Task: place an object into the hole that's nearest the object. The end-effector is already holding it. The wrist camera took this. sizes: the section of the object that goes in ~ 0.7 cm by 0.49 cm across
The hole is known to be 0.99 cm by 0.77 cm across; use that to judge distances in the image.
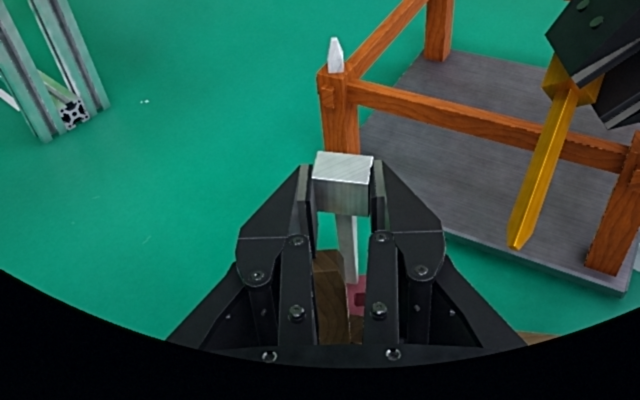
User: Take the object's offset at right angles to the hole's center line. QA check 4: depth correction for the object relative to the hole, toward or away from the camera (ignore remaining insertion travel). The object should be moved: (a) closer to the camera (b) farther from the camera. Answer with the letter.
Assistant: a
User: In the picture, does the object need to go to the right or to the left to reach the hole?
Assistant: It needs to go to the right.
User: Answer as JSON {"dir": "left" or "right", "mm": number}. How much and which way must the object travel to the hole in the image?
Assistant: {"dir": "right", "mm": 6.0}
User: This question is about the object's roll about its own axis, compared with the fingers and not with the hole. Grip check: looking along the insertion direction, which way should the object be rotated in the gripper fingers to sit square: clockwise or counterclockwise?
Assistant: Counterclockwise
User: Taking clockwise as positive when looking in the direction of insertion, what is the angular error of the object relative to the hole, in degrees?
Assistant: 12.4°
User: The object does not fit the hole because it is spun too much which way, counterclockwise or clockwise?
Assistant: clockwise
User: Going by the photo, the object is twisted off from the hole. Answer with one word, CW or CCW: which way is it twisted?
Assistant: CW
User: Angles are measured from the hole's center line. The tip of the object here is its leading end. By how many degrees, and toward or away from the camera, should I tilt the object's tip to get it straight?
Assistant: 9.6 degrees, toward the camera.
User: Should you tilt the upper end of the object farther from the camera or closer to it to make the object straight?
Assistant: farther
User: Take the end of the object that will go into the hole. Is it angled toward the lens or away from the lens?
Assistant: Away from the lens
